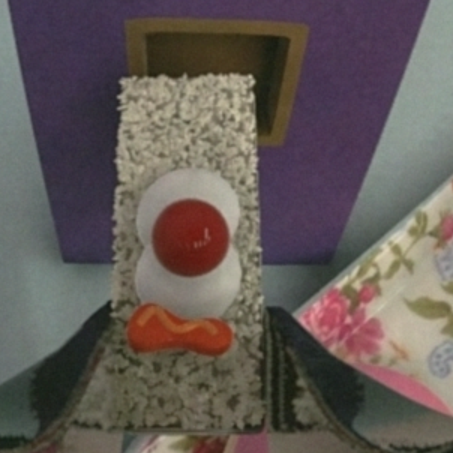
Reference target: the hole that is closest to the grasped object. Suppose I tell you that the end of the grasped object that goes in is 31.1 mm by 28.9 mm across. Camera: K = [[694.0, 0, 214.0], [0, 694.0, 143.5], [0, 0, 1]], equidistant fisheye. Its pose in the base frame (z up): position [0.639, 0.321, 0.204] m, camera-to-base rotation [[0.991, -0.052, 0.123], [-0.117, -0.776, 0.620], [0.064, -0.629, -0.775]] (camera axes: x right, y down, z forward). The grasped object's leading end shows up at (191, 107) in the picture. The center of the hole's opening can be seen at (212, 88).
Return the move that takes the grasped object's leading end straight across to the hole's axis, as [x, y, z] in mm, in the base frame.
[4.9, -0.4, 0.2]
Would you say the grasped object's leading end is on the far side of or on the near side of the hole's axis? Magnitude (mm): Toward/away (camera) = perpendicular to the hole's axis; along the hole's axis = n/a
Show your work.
Leading end at (191, 107), hole at (212, 88)
Gap along the axis ≈ 6.0 mm
Pushed straight in, it lands at (191, 88)
Its miss has a component of 0.4 px to the near side
Scale that way ≈ 2.93 px/mm
Offset = 0.4 / 2.93 = 0.1 mm
=> near side, 0.1 mm
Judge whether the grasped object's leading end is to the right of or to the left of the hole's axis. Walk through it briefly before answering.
Leading end at (191, 107), hole at (212, 88)
Gap along the axis ≈ 6.0 mm
Pushed straight in, it lands at (191, 88)
Its miss has a component of 21.0 px left
Scale that way ≈ 4.25 px/mm
Offset = 21.0 / 4.25 = 4.9 mm
=> left
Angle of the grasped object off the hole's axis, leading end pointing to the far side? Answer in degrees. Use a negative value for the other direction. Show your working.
If it were straight, the grasped object would be seen about 48° from end-on
It's seen about 60° from end-on
Its rear end leans 60 - 48 = 12° to the far side, so its leading end points to the near side
=> -12
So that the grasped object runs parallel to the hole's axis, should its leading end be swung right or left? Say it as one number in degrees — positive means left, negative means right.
1
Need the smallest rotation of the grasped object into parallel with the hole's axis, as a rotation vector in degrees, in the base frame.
[-12, 1, 0]
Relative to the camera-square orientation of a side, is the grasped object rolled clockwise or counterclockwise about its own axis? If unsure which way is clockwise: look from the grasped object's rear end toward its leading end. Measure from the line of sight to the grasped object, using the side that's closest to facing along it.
counterclockwise
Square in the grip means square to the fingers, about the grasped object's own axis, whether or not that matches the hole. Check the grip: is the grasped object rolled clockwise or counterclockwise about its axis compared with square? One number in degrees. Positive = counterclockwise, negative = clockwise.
5
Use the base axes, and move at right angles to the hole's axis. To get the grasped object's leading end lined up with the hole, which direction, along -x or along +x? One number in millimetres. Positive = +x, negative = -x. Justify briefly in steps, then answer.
Move right ≈ 4.9 mm, along [0.99, -0.08, 0.07]
Move to the far side ≈ 0.1 mm, along [0.07, -0.01, -1.00]
x: 4.9 × 0.99 + 0.1 × 0.07 = 4.9 mm
=> 4.9
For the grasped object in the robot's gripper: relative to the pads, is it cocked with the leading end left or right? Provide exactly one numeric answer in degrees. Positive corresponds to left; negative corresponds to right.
1
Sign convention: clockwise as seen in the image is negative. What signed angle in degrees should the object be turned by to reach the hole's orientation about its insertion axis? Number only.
-7
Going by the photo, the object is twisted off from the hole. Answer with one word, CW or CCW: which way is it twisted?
CCW
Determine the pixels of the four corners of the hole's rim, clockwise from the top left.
(142, 31), (291, 34), (272, 136), (144, 134)
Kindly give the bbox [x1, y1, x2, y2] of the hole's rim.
[142, 31, 291, 136]
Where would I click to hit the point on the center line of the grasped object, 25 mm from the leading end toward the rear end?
(191, 209)
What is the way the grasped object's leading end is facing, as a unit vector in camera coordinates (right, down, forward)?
[-0.01, -0.89, 0.45]
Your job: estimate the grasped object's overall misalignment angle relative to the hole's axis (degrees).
12°
